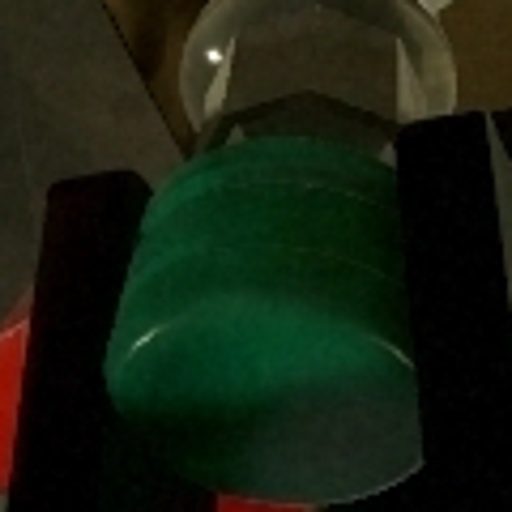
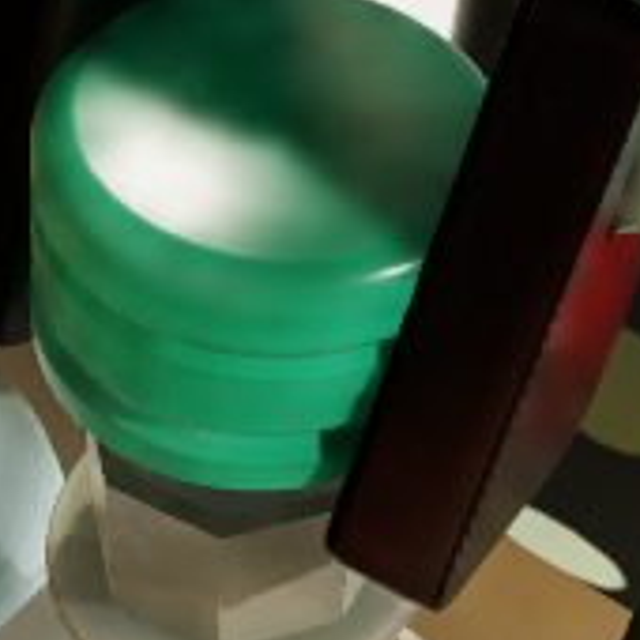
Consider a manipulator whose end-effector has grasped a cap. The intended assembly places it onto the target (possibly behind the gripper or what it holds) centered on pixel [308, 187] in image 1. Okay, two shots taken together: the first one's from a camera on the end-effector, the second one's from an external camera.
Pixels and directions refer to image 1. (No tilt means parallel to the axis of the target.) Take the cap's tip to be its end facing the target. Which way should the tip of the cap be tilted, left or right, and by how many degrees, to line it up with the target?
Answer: Left, 2 degrees
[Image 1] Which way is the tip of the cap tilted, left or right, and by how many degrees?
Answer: Right, 2 degrees
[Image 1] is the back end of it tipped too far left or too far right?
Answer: left
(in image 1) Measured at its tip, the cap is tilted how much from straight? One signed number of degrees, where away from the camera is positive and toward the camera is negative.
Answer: -3°
